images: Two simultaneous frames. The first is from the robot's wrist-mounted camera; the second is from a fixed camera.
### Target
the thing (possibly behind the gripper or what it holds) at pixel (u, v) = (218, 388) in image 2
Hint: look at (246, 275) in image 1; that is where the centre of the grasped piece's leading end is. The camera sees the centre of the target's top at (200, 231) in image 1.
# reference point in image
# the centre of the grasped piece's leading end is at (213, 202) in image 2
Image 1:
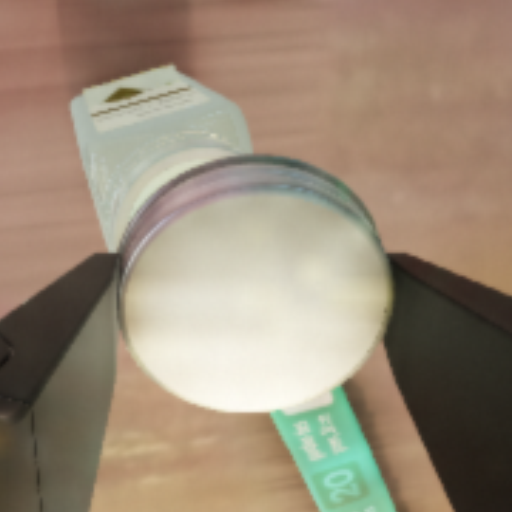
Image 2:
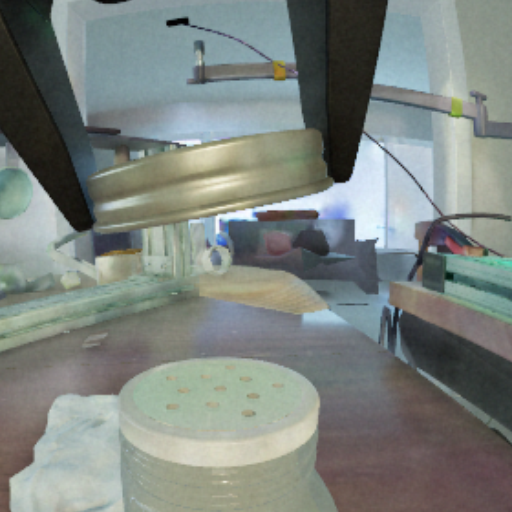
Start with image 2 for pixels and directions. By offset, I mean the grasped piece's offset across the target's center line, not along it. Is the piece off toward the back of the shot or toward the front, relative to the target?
Toward the back

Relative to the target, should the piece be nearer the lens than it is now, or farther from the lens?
Nearer

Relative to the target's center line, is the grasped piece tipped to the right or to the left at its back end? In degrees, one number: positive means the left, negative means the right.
10.4

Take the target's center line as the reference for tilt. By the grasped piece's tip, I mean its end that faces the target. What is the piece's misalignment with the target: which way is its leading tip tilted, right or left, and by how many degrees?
Right, 10.4 degrees

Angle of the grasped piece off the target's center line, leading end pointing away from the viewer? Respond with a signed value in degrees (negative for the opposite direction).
8.0

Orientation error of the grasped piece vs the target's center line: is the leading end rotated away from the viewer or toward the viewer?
Away

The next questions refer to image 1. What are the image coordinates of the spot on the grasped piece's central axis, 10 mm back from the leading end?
(253, 310)

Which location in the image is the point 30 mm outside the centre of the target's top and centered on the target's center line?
(239, 289)

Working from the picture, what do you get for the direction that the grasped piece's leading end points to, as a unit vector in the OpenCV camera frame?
[0.02, -0.46, 0.89]

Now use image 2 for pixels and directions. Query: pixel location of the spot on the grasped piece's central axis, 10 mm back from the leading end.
(201, 151)

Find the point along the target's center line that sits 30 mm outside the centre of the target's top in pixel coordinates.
(215, 229)

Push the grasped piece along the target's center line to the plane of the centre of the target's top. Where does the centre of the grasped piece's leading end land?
(217, 378)

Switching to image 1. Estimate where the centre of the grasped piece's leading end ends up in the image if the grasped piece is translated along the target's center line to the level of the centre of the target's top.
(200, 210)

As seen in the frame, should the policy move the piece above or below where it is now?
Below

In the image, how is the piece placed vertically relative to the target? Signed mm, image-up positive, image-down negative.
+5.0 mm
